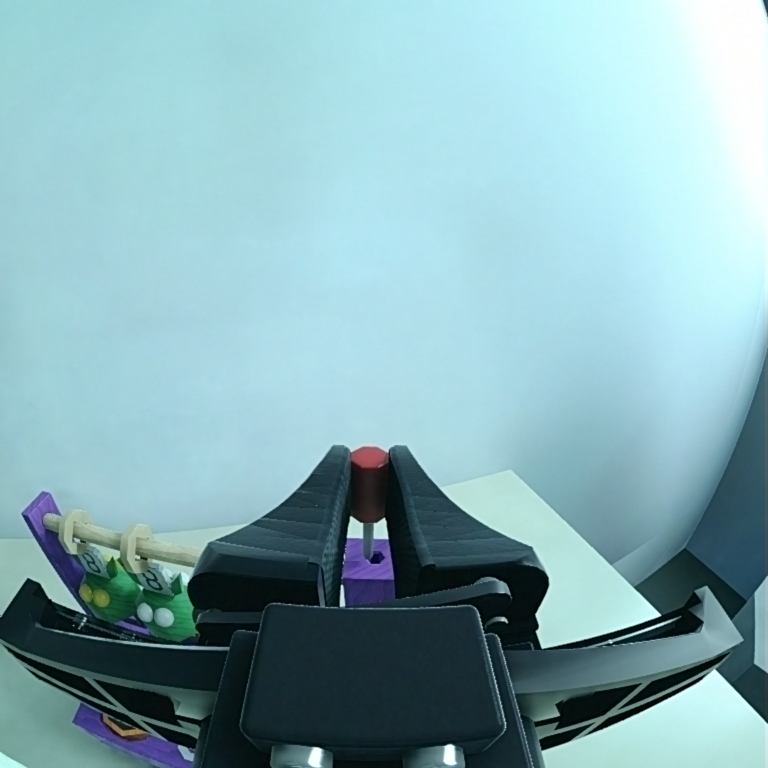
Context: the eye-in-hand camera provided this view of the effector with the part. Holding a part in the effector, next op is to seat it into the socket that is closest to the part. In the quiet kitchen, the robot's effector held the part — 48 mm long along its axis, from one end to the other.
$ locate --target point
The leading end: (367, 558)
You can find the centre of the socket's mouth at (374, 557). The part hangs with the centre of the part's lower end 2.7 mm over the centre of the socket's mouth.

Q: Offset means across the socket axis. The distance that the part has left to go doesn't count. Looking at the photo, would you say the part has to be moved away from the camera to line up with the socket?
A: Yes

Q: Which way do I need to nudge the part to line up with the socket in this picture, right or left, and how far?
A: Right, 2.7 mm

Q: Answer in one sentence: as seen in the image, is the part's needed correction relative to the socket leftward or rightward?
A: Its needed correction is rightward.

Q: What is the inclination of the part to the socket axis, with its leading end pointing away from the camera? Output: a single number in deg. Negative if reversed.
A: -1
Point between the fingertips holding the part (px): (369, 469)
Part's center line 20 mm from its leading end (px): (368, 521)
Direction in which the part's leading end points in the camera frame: [-0.04, 0.93, 0.37]
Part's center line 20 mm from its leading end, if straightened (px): (367, 521)
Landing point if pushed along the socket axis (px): (367, 562)
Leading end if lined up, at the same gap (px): (374, 552)
